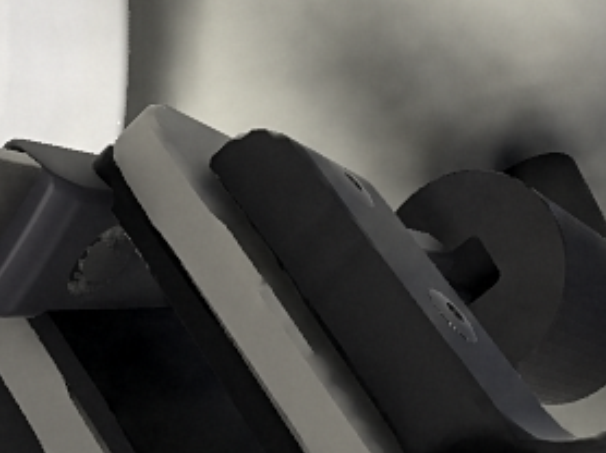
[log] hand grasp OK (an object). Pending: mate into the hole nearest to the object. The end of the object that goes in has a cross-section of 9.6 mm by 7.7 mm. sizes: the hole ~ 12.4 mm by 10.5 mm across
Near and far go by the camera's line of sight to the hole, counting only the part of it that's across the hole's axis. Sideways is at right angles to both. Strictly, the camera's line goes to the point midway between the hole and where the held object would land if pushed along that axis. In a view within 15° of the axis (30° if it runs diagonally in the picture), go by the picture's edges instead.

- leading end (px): (428, 264)
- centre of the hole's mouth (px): (463, 275)
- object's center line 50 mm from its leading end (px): (323, 254)
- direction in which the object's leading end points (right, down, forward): [0.22, -0.03, 0.98]
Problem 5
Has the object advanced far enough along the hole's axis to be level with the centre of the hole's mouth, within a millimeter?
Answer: no
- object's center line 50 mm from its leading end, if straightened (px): (254, 191)
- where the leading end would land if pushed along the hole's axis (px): (454, 275)
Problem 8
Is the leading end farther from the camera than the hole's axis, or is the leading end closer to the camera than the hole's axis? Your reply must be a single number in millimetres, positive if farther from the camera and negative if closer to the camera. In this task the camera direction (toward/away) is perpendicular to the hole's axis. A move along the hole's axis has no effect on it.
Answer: +1.6
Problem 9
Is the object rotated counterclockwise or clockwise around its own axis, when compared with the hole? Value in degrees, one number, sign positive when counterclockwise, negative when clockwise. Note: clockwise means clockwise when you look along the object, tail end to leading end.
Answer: +18
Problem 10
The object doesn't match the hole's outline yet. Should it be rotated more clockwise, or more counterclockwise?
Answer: It should be rotated more clockwise.
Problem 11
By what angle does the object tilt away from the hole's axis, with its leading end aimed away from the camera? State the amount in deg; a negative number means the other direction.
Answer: +15
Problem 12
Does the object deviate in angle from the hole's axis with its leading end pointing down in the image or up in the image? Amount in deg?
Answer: up, 5 degrees
